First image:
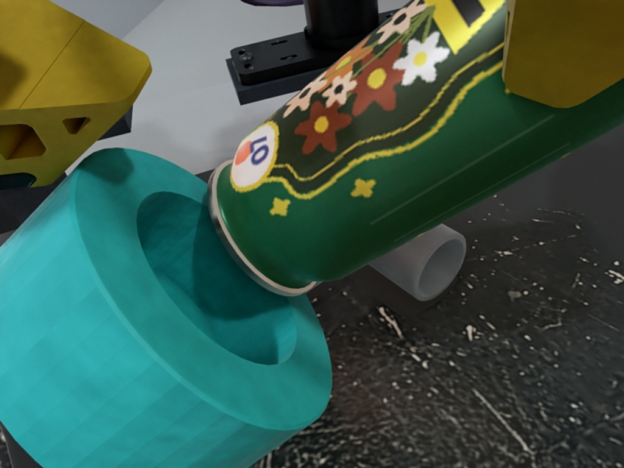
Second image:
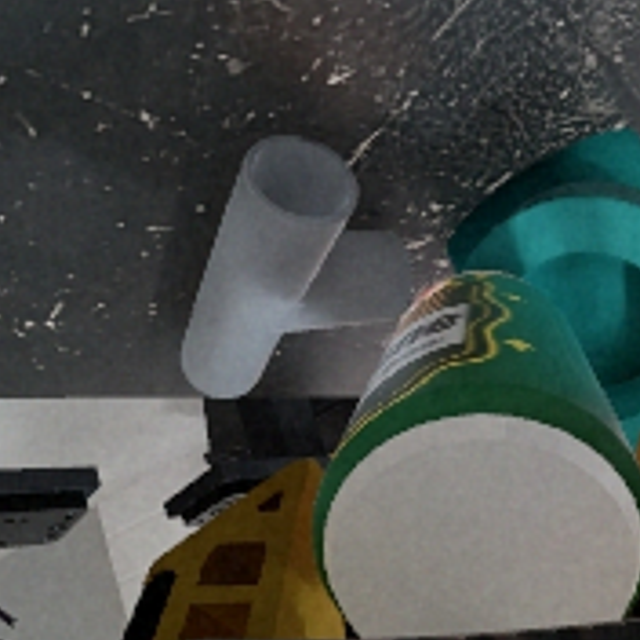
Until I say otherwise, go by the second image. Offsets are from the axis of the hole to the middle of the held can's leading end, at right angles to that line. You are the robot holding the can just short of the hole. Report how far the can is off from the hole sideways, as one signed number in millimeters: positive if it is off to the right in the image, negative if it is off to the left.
-30.2 mm
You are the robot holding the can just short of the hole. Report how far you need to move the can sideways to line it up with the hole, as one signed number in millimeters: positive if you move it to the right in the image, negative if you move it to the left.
+30.2 mm
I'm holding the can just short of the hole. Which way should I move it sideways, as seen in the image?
Right.
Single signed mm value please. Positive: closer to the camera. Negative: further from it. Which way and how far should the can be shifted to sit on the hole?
13.8
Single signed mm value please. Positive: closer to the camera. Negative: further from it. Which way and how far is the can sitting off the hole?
-13.8
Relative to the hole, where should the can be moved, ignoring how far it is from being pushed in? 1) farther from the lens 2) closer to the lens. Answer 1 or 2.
2
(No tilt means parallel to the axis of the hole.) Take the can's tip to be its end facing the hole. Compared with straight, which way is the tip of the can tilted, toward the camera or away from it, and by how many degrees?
Away from the camera, 10°
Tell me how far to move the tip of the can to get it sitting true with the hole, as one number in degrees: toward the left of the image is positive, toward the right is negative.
-10°
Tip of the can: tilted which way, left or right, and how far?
10° to the left
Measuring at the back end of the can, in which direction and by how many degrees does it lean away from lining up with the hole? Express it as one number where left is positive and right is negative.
-10°
